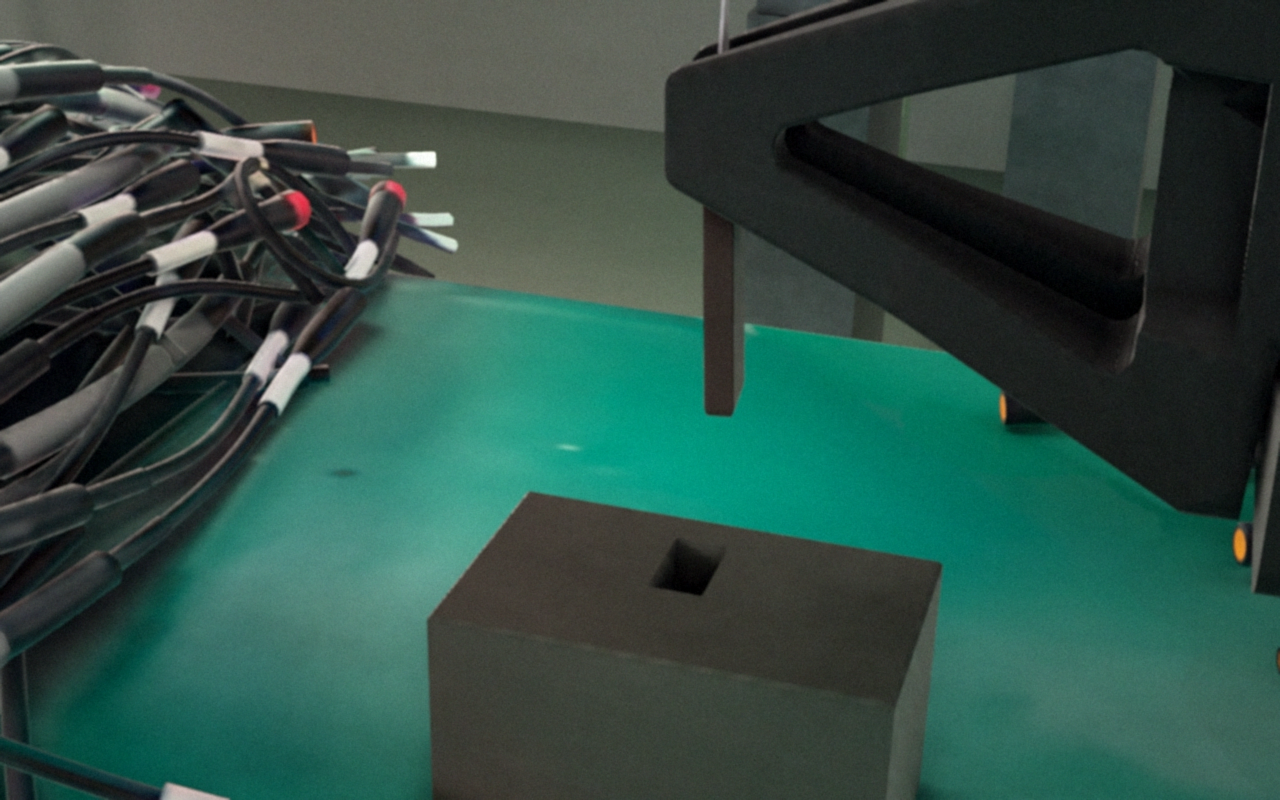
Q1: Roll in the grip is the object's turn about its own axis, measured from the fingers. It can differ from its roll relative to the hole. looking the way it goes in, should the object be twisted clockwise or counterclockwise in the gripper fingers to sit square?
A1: clockwise
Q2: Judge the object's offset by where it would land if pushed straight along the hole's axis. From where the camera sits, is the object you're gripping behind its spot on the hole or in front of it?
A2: In front
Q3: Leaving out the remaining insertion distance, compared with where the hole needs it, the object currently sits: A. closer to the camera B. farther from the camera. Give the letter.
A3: A
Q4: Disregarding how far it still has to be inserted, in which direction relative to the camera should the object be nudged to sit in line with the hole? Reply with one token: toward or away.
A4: away
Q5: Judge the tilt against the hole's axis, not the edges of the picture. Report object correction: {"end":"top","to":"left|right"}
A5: {"end":"top","to":"right"}
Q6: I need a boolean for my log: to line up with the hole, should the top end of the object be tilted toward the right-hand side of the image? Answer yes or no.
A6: yes
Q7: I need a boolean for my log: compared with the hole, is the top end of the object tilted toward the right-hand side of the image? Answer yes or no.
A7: no
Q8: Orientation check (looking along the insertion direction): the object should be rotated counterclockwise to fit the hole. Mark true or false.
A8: False
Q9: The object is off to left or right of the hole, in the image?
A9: Right
